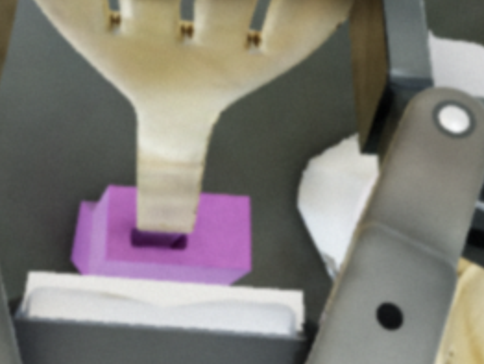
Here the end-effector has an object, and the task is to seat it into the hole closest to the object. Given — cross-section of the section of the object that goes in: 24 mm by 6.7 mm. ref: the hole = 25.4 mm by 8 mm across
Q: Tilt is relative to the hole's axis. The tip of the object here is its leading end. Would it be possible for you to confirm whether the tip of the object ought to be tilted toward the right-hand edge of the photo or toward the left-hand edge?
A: It ought to be tilted toward the left-hand edge.
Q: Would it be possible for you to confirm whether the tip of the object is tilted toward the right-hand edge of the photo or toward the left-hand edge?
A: It is tilted toward the right-hand edge.
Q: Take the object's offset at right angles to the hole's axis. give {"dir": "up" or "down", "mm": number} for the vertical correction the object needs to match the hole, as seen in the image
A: {"dir": "down", "mm": 3.9}
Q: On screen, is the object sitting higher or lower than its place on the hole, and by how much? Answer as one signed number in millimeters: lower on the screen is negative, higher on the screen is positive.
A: +3.9 mm
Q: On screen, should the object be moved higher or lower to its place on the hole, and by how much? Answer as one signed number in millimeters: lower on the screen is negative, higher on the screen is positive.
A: -3.9 mm
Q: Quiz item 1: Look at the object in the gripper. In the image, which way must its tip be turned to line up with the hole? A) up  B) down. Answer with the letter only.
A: B
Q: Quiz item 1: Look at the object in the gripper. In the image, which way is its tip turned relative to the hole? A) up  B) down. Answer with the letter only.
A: A
